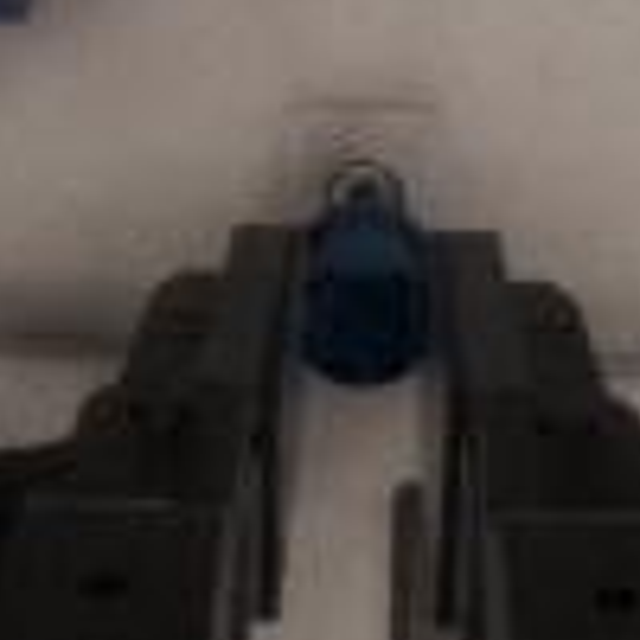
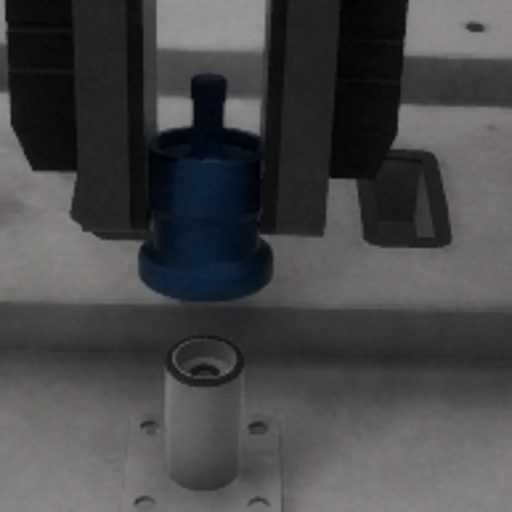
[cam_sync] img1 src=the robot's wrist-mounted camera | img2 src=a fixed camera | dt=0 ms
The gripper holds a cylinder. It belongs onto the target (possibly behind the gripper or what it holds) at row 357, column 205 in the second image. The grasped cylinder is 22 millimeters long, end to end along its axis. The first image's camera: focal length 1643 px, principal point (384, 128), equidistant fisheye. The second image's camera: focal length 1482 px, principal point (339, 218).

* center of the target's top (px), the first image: (364, 200)
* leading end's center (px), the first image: (363, 263)
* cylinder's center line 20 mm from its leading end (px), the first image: (361, 350)
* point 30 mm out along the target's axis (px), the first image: (363, 240)
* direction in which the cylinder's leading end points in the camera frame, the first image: [0.00, -0.32, 0.95]
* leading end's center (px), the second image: (205, 277)
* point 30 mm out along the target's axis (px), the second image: (208, 114)
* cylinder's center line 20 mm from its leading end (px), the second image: (209, 97)
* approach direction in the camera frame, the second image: [-0.06, 0.83, 0.56]
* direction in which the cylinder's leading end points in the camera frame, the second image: [-0.05, 0.94, 0.34]
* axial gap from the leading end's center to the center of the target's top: 6.3 mm
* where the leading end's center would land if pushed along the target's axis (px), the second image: (205, 324)
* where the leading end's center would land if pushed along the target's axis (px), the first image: (363, 254)
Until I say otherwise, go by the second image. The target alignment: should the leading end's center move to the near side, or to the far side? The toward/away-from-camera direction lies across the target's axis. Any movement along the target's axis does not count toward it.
near side
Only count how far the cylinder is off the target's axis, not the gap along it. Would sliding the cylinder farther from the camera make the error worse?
Yes
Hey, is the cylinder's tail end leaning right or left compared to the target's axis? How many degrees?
0°
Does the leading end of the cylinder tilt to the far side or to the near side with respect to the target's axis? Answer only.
near side
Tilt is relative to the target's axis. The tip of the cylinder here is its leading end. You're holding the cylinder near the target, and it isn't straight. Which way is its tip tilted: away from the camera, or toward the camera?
toward
